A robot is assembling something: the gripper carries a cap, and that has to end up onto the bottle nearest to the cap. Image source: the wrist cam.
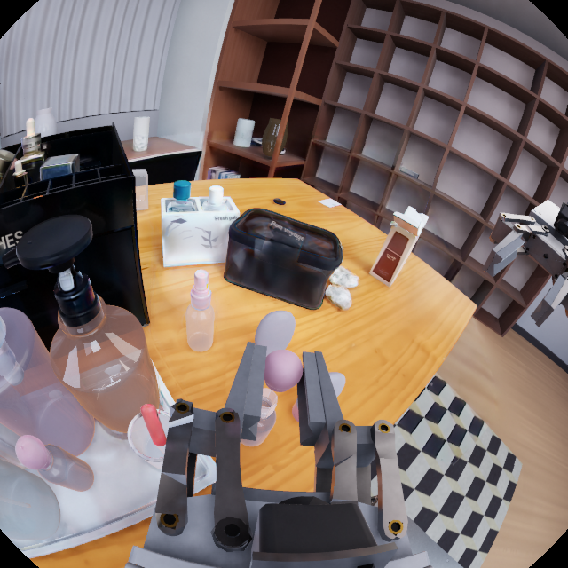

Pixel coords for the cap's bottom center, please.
[279, 379]
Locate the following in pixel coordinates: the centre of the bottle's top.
[266, 398]
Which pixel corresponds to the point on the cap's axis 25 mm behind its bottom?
[285, 359]
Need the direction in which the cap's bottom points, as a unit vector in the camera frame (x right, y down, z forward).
[-0.17, 0.75, 0.64]
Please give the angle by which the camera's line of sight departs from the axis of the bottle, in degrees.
27°
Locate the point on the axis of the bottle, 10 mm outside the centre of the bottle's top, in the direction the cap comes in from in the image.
[268, 392]
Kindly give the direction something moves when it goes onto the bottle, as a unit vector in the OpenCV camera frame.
[-0.23, 0.76, 0.61]
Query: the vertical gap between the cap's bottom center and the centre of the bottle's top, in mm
28.8 mm
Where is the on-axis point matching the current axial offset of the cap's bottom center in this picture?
[273, 379]
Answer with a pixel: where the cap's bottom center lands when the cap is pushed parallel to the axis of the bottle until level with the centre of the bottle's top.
[270, 397]
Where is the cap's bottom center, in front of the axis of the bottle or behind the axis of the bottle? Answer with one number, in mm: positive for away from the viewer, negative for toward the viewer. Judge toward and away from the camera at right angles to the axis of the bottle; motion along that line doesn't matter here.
1.9
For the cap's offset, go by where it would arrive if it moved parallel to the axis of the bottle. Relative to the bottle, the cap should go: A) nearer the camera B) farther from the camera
A
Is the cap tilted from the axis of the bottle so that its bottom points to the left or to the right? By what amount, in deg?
right, 3°
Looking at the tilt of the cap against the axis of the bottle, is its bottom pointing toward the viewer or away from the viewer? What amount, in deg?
away, 2°
